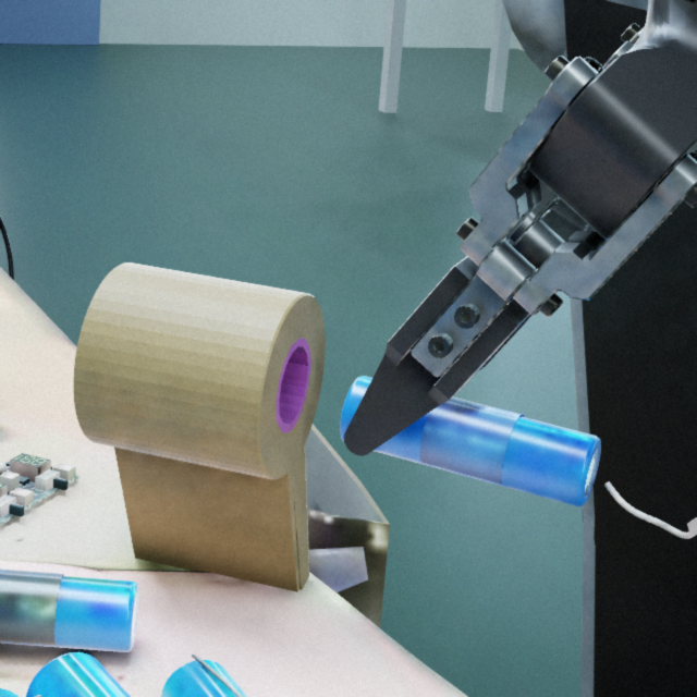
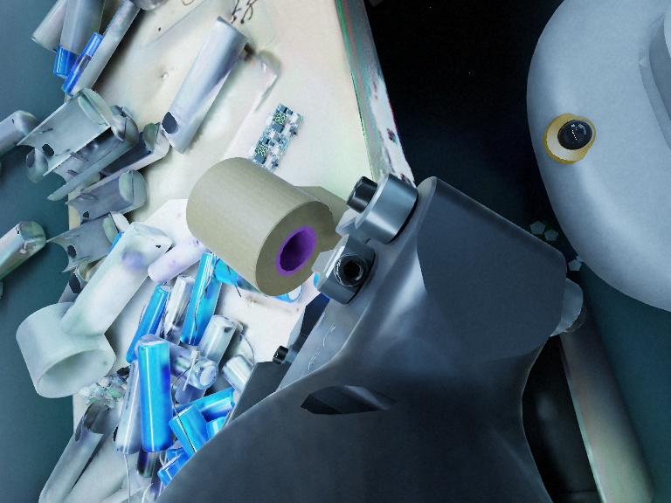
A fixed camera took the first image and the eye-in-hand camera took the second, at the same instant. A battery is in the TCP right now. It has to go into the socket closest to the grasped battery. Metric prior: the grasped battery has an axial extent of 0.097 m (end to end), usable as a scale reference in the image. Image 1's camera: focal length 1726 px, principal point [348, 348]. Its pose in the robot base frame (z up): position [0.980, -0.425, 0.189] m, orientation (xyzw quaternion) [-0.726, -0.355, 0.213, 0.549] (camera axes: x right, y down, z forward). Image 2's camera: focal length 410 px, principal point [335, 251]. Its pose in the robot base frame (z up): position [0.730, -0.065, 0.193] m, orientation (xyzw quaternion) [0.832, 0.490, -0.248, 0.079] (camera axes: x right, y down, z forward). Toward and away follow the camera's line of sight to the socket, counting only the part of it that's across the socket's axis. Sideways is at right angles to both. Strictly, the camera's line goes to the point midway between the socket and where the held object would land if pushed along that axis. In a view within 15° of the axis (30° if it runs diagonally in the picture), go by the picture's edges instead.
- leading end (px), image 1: [351, 408]
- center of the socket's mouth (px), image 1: [293, 386]
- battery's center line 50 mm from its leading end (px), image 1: [538, 458]
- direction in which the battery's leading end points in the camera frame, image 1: [-0.92, -0.24, 0.30]
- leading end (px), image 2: [326, 270]
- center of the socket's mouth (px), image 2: [297, 250]
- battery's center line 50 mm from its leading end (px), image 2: [420, 340]
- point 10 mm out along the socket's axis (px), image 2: [313, 261]
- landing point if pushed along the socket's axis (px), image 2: [300, 252]
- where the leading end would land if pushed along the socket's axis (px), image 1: [292, 397]
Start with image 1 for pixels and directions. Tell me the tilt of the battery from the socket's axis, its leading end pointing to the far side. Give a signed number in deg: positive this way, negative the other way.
1
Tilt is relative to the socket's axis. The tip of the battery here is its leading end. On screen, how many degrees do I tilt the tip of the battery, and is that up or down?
4°, down
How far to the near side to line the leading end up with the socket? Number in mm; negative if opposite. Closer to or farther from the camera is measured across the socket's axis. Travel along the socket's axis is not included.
1
